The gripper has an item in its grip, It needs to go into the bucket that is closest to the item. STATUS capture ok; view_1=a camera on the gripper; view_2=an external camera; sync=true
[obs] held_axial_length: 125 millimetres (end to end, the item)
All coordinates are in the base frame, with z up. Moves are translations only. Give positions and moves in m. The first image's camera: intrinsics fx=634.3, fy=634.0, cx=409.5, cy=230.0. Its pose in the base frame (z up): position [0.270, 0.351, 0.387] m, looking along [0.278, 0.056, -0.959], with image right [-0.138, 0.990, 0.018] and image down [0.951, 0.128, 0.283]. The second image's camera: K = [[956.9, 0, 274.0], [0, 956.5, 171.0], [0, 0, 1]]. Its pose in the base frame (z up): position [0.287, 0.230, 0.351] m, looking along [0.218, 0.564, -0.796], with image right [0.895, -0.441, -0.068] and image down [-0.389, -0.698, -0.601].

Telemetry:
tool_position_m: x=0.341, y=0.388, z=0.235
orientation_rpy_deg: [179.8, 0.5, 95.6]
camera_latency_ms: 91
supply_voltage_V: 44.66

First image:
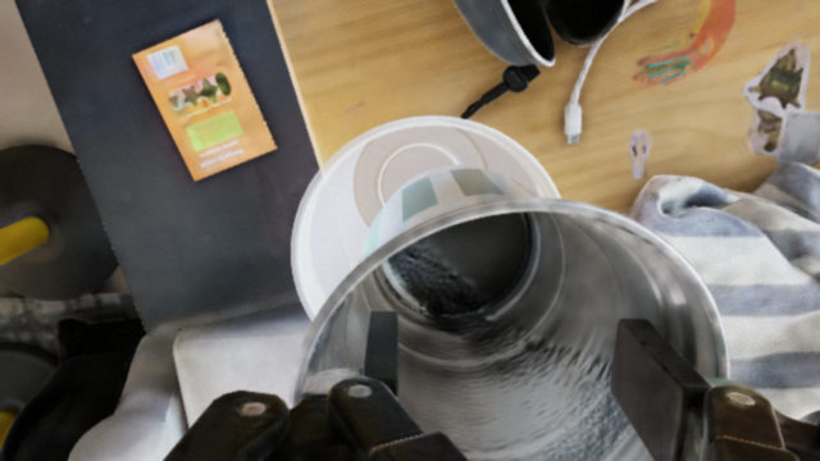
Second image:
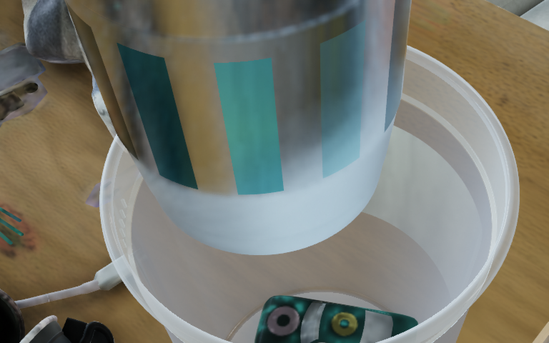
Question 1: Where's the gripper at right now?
x=0.341, y=0.388, z=0.235

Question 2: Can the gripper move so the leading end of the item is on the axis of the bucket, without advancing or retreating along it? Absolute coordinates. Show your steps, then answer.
Now at x=0.341, y=0.388, z=0.235
Move by x=0.009, y=-0.008, z=0.000
x: 0.341 + 0.009 = 0.350
y: 0.388 - 0.008 = 0.380
z: 0.235 + 0.000 = 0.235
Answer: x=0.350, y=0.380, z=0.235
